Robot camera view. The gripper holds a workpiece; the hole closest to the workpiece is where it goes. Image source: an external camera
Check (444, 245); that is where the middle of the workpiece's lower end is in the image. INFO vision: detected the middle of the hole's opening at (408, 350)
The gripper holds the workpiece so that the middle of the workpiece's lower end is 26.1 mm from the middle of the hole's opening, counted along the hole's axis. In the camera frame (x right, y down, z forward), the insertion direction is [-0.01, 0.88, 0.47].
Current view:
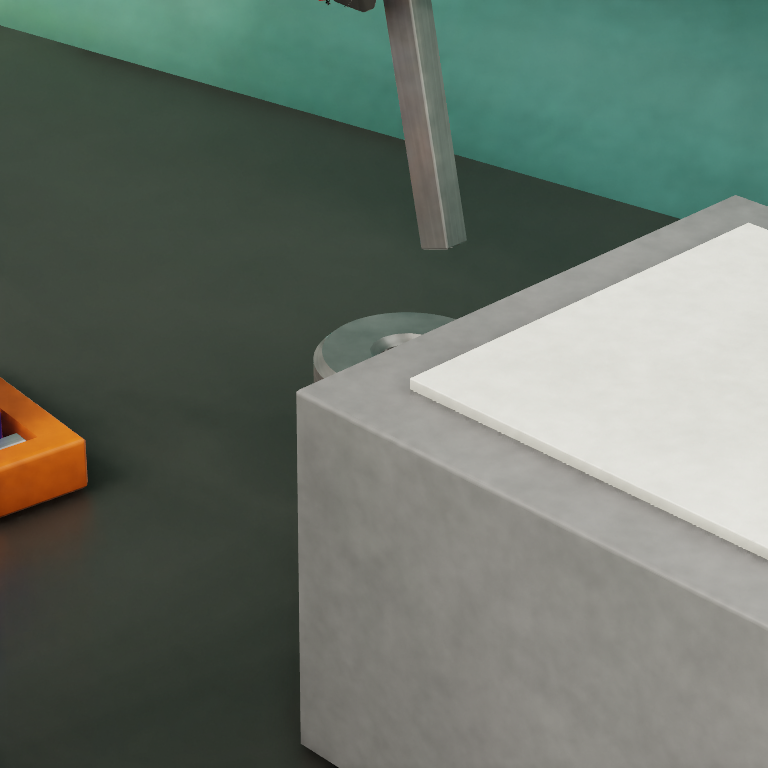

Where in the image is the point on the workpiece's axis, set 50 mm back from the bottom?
(411, 27)
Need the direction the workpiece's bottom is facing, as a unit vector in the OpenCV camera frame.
[0.15, 0.96, 0.25]
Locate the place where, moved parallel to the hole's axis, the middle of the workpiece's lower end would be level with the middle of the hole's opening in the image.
(442, 348)
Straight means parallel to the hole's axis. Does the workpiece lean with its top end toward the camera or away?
away
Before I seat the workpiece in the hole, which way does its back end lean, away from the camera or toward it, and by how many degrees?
Away from the camera, by 13 degrees.
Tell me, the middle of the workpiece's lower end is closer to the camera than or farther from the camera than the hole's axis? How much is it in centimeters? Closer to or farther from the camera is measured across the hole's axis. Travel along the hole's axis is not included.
Farther, 0.2 cm
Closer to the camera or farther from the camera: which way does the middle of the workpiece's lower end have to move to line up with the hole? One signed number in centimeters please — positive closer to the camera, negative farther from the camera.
0.2
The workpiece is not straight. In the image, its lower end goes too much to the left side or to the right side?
right
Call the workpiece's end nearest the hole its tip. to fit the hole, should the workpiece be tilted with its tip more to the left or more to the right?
left
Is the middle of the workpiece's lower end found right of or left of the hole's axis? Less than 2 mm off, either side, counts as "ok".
Right
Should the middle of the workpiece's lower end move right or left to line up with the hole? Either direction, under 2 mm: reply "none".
Left
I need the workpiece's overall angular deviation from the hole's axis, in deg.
16°
